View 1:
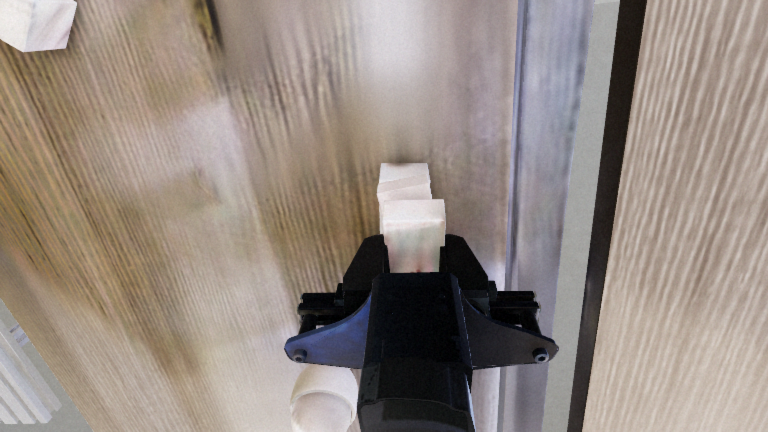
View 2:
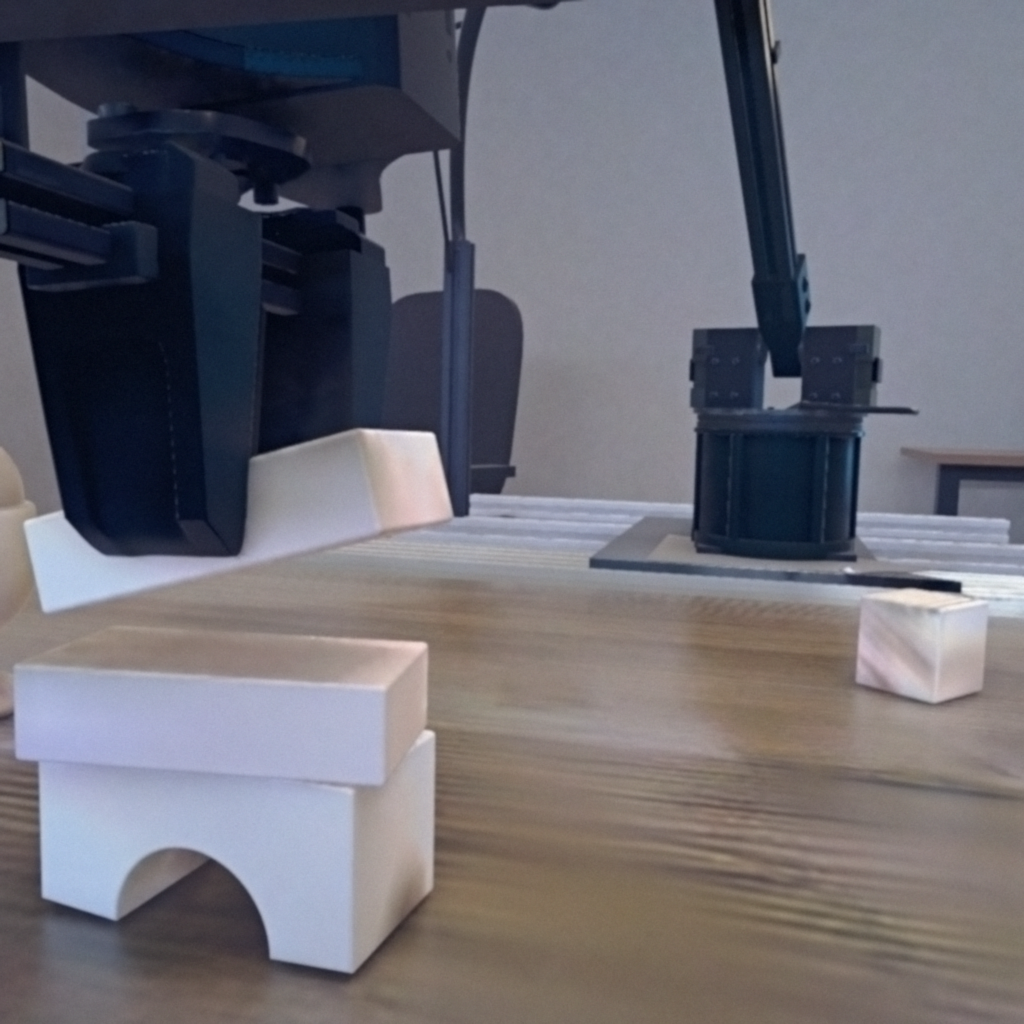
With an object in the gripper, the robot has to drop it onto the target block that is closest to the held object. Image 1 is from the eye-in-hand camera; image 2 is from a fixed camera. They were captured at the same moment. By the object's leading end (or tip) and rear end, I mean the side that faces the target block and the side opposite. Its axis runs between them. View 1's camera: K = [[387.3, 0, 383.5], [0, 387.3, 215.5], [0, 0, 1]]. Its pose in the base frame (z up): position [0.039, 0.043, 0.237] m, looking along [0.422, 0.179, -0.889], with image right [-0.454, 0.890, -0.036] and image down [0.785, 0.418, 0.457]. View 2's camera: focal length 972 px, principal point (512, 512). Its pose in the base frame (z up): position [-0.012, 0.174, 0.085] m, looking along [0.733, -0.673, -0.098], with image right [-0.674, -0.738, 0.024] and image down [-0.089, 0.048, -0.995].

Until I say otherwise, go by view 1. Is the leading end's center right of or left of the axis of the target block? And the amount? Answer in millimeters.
Right, 1 mm
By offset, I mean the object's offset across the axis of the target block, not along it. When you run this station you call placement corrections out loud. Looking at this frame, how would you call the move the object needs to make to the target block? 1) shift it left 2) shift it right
1
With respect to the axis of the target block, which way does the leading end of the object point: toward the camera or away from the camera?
Toward
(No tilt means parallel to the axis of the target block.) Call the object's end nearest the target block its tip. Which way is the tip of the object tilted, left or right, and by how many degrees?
Right, 2 degrees
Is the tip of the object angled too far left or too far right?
Too far right
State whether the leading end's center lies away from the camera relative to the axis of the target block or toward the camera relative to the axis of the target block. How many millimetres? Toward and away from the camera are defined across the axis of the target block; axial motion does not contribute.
Toward, 4 mm
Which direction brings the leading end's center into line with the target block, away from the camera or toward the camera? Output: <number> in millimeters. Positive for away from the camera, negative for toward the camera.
4
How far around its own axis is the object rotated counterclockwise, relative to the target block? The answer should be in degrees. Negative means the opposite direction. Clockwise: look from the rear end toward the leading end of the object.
-10
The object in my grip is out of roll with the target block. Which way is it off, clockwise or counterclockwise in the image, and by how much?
Clockwise, by 10°.
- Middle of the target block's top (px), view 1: (413, 235)
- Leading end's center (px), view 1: (414, 241)
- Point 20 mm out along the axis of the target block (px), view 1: (414, 254)
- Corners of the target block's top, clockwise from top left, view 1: (375, 193), (429, 182), (446, 272), (398, 280)
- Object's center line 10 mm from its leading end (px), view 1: (414, 255)
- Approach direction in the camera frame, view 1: [0.04, -0.46, 0.89]
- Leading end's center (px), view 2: (254, 566)
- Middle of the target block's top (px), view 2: (233, 652)
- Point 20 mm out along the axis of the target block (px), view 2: (233, 530)
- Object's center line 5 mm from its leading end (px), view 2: (247, 536)
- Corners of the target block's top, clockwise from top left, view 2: (7, 664), (111, 624), (430, 641), (387, 687)
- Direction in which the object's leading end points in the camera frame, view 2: [0.22, 0.97, -0.01]
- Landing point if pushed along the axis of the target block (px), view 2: (254, 655)
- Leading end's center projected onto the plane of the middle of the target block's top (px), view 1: (413, 228)
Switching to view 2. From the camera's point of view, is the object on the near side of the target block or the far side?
The near side.
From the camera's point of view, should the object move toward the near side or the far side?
Toward the far side.
